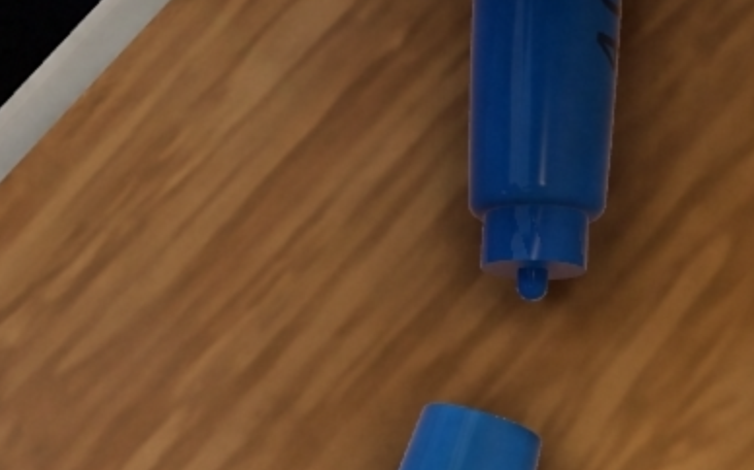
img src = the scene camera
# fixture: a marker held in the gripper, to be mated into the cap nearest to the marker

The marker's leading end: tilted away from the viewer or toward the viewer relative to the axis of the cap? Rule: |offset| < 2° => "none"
away

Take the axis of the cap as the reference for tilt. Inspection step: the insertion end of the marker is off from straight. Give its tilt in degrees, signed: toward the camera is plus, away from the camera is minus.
-7°

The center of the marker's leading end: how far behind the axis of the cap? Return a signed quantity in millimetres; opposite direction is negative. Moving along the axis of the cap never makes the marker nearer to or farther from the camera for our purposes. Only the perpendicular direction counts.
-1.8

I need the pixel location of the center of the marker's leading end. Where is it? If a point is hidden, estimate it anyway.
(531, 301)

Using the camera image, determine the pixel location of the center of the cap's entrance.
(482, 423)

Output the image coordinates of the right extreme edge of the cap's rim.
(536, 438)

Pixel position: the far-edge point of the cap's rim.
(480, 432)

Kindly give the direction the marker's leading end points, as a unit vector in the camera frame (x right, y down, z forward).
[-0.07, 0.99, -0.09]

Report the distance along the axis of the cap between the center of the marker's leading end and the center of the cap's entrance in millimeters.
15.4 mm

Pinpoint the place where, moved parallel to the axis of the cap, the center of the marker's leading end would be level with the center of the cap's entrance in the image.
(495, 423)

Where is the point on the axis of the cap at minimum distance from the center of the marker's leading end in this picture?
(518, 302)

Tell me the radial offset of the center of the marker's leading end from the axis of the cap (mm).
2.3 mm
